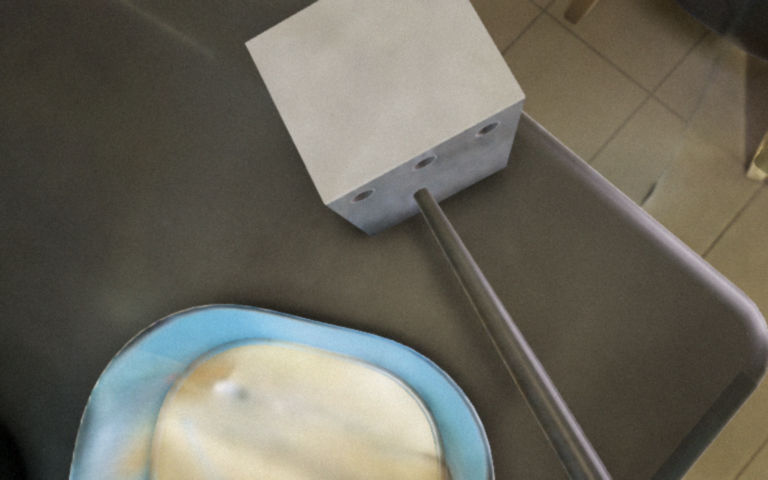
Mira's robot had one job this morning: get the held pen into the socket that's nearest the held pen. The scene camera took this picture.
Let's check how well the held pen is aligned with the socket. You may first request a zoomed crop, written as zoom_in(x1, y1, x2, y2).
zoom_in(330, 120, 490, 280)
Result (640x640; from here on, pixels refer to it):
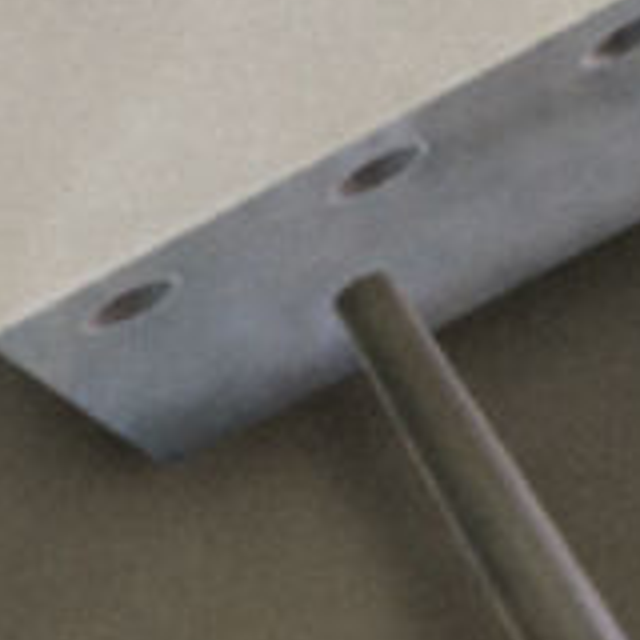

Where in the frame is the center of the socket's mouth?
(377, 172)

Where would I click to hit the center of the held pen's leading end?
(354, 278)

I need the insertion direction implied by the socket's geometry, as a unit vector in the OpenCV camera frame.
[-0.45, -0.88, 0.17]

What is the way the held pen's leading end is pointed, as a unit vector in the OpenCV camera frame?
[-0.45, -0.82, 0.35]

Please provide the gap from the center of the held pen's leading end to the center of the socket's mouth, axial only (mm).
6

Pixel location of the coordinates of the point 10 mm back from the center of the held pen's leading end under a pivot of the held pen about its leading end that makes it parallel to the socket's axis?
(435, 432)

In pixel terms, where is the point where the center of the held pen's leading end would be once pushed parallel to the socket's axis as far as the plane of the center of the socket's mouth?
(309, 194)

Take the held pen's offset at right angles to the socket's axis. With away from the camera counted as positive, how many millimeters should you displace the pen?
3 mm

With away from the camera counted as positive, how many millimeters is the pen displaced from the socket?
-3 mm

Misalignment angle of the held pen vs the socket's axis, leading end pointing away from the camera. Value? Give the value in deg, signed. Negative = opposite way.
+10

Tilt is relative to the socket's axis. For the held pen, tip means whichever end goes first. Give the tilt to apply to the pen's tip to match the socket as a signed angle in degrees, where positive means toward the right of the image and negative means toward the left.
+3°
